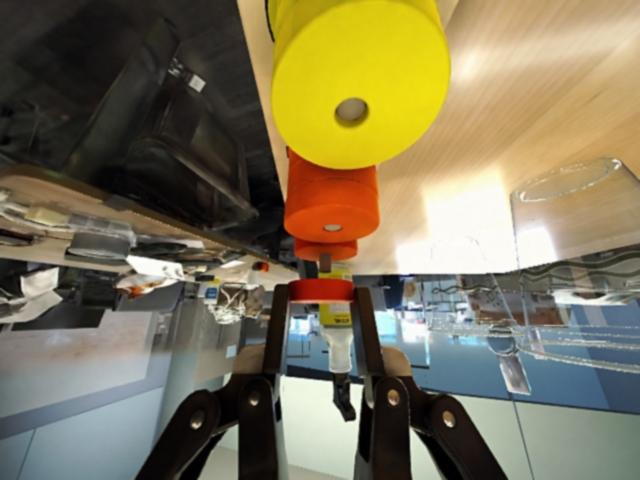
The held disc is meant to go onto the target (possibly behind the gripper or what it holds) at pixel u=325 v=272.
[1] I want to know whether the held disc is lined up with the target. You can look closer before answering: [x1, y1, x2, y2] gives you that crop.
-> [270, 240, 370, 340]
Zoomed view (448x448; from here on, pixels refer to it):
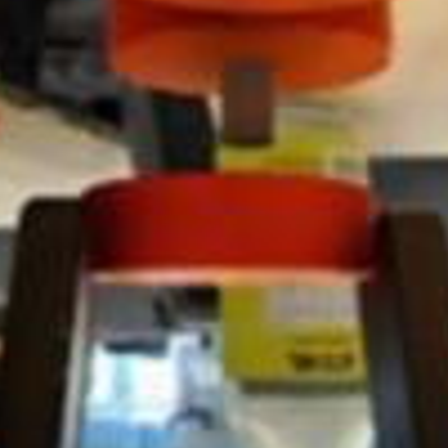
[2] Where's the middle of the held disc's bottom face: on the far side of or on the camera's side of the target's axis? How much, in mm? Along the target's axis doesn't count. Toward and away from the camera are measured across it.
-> Can't tell exactly from this view: probably between 0.0 mm and 14.0 mm to the far side. A closer look or another angle would help.
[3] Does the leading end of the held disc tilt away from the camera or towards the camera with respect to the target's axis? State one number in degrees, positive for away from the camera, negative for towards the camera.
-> 1
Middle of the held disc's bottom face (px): (227,193)
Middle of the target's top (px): (248,145)
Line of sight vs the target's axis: 80°
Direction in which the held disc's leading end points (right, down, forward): [0.00, -0.94, 0.33]
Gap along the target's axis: 5.7 mm
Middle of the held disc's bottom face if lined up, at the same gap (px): (248,191)
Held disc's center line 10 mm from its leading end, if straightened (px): (228,276)
